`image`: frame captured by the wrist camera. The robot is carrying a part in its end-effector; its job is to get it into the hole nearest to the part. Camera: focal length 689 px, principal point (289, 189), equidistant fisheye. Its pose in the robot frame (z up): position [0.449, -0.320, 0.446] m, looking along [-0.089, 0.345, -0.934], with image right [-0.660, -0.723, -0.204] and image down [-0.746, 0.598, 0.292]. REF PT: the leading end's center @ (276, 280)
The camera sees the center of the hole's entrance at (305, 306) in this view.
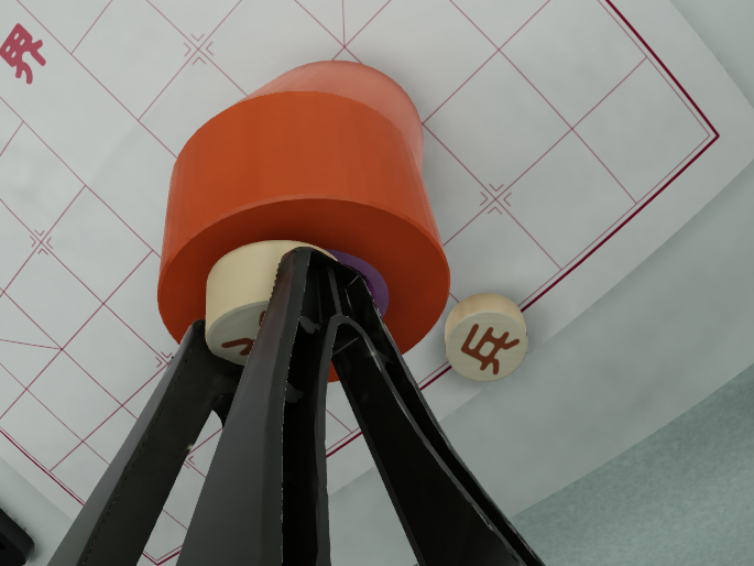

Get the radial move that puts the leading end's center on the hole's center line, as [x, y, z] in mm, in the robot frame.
[-10.8, 3.8, -5.9]
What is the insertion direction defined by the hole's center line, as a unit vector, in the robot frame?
[0.45, -0.09, -0.89]
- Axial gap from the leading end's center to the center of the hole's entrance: 3.2 mm
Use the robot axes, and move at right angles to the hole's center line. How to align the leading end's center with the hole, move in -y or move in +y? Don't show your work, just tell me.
+y
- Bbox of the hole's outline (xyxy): [234, 258, 376, 348]
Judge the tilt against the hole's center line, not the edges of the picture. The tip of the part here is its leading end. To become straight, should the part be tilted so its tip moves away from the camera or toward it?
It should be tilted so its tip moves away from the camera.
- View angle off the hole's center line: 51 degrees
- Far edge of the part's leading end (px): (280, 317)
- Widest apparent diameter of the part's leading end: 139 px
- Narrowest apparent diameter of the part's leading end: 81 px
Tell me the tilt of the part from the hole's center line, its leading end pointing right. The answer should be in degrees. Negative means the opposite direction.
0
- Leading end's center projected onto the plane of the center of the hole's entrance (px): (275, 267)
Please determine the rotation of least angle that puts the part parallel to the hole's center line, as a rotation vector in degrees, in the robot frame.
[4, 4, 2]
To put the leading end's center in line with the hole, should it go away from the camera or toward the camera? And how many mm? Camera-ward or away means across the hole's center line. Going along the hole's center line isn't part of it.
Away, 11.8 mm
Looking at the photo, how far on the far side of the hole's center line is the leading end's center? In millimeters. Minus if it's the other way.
-11.8
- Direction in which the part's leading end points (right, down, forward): [-0.05, -0.73, 0.68]
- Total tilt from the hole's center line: 6 degrees
